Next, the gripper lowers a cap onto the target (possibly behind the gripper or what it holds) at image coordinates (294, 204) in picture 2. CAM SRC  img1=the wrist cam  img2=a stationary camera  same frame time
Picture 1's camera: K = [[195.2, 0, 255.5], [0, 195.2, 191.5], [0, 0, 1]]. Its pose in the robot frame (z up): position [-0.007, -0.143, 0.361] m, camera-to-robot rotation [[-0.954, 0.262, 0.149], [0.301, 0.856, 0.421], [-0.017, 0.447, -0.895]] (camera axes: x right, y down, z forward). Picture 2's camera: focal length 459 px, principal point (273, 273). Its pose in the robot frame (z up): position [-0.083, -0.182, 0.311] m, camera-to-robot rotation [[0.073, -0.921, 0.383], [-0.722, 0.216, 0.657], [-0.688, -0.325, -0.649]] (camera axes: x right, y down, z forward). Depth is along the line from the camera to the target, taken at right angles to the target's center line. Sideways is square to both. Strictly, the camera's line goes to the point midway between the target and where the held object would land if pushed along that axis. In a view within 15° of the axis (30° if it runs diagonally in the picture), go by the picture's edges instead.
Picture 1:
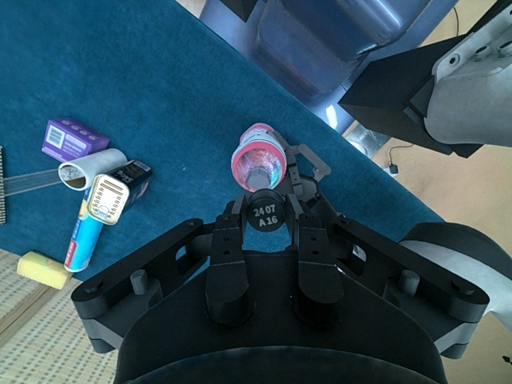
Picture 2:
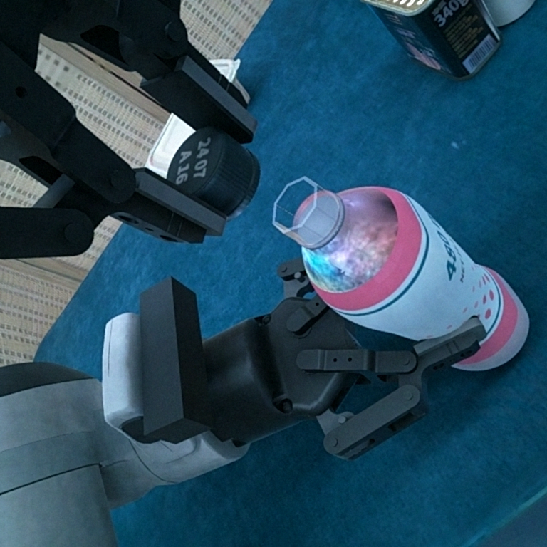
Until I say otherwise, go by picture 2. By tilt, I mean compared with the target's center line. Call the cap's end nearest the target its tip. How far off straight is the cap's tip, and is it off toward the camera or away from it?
5.8°, away from the camera
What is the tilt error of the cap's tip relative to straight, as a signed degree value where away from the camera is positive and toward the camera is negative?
+5.8°
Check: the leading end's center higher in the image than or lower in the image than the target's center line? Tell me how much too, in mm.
Lower, 7.7 mm
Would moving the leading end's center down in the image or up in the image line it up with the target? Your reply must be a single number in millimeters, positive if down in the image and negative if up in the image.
-7.7
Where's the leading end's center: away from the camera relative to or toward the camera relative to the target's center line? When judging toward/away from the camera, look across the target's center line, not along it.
Away
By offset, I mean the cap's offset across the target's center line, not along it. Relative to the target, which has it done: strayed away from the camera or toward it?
away
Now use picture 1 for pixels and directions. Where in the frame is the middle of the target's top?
(258, 185)
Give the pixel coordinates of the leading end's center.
(265, 205)
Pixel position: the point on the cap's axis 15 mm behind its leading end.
(266, 213)
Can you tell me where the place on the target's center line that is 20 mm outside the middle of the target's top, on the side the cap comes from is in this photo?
(258, 195)
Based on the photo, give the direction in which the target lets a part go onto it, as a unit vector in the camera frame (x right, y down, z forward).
[0.02, -0.45, 0.89]
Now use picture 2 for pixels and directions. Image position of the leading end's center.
(228, 187)
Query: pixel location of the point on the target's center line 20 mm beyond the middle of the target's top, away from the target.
(260, 182)
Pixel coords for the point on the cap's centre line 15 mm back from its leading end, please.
(200, 167)
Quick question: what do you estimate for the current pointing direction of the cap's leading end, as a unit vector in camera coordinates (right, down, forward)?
[0.60, 0.33, 0.73]
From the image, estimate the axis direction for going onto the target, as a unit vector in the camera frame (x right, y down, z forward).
[0.69, 0.32, 0.65]
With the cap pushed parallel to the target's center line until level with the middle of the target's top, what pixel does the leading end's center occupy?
(282, 219)
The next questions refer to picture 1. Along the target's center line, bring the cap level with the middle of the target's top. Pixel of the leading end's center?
(265, 189)
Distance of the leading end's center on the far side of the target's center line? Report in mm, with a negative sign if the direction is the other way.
4.5
